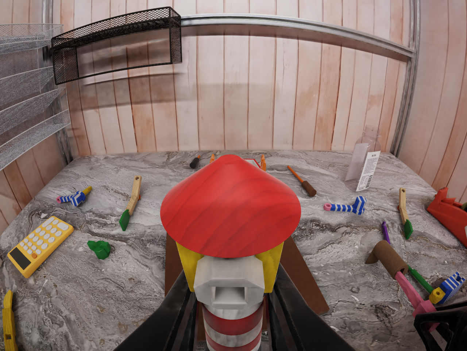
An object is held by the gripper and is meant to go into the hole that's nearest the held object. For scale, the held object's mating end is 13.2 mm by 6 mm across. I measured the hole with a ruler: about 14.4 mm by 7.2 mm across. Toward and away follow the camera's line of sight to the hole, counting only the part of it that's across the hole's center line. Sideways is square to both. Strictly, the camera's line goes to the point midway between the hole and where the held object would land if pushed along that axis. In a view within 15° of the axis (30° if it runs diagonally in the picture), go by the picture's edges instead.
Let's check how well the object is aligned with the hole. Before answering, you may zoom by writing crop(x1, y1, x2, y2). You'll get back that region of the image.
crop(330, 230, 430, 330)
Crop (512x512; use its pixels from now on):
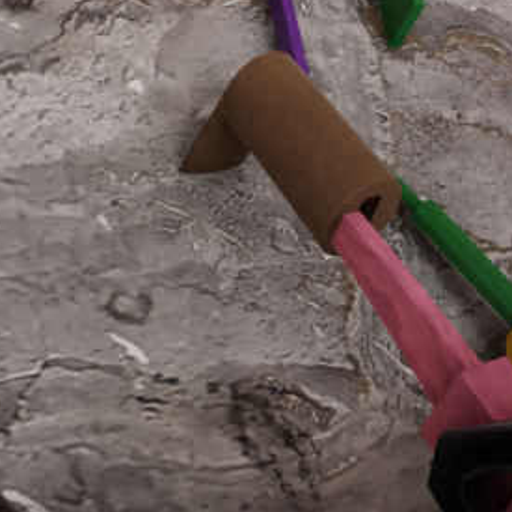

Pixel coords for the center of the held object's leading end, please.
(344, 225)

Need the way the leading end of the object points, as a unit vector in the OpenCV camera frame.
[0.06, -0.30, 0.95]

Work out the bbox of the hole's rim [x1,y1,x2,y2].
[342, 194, 383, 242]

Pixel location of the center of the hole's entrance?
(362, 218)

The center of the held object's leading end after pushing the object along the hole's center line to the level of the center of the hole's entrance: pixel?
(343, 224)

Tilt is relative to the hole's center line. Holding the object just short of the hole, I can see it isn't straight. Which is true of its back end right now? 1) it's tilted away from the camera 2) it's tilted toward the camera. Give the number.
2

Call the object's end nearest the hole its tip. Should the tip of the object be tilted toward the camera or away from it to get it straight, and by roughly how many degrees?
Toward the camera, 2°

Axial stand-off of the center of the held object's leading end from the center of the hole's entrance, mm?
0.3 mm

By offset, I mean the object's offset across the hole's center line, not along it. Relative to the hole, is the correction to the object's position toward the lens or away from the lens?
Away from the lens

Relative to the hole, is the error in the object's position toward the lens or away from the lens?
Toward the lens

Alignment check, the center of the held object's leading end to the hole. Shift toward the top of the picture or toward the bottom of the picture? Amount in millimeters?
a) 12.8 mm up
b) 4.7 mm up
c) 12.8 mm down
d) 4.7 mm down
b

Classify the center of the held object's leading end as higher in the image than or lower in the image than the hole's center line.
lower

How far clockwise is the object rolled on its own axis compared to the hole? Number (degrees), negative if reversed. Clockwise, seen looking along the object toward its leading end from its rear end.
2

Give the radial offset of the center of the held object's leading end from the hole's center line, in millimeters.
6.7
